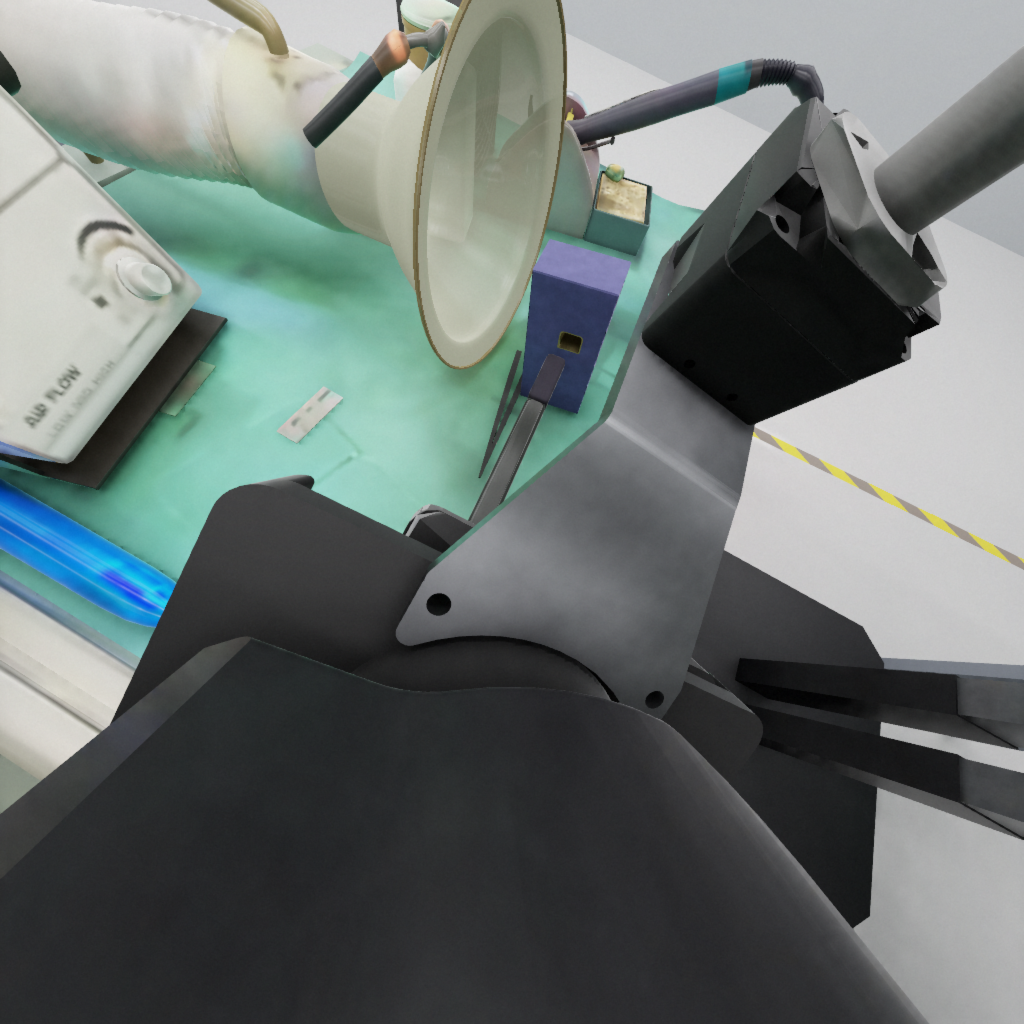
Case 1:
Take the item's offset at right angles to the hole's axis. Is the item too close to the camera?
Yes.

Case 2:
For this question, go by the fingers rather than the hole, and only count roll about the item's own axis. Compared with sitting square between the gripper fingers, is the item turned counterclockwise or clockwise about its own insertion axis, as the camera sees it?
Counterclockwise

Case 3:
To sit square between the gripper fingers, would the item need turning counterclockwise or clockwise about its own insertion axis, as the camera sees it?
Clockwise

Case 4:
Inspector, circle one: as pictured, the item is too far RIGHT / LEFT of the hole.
Left

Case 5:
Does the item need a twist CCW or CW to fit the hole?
It needs a 6.8° twist CCW.

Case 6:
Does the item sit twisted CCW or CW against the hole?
It sits twisted 6.8° CW.
